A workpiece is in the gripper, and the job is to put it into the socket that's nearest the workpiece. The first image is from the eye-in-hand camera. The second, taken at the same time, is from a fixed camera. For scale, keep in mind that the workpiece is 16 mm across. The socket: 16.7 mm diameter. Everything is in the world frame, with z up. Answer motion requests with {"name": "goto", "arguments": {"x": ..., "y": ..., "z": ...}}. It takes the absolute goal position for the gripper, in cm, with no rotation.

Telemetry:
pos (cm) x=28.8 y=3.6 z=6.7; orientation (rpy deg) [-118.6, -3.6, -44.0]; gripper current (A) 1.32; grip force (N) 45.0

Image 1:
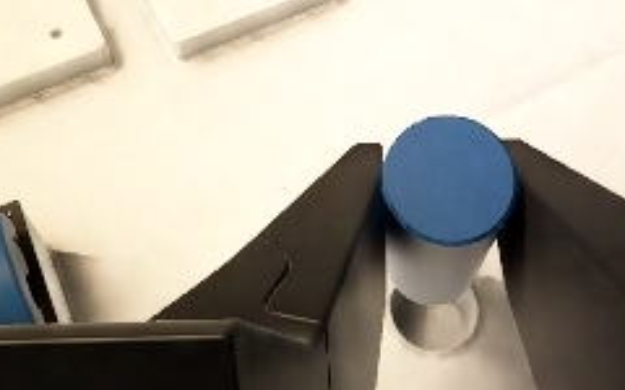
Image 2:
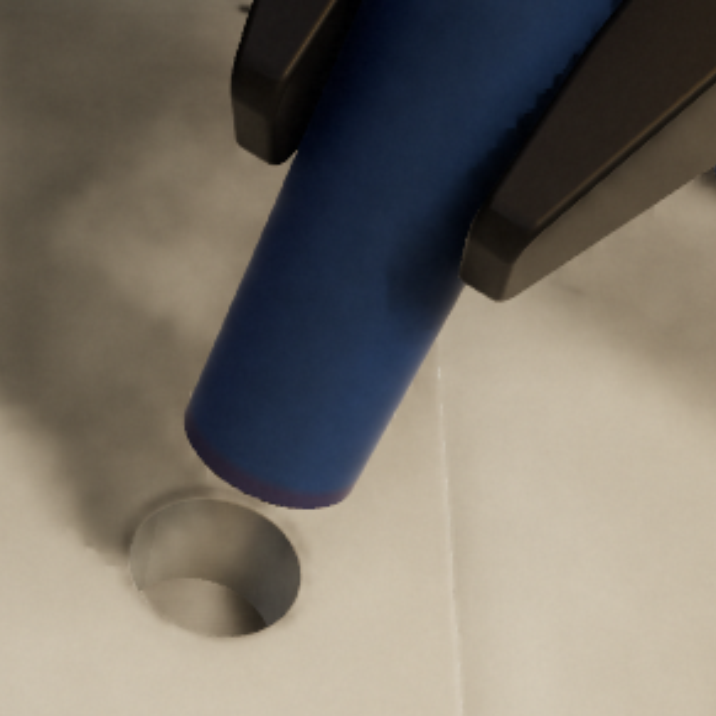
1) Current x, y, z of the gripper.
x=28.8 y=3.6 z=6.7
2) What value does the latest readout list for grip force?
45.0 N
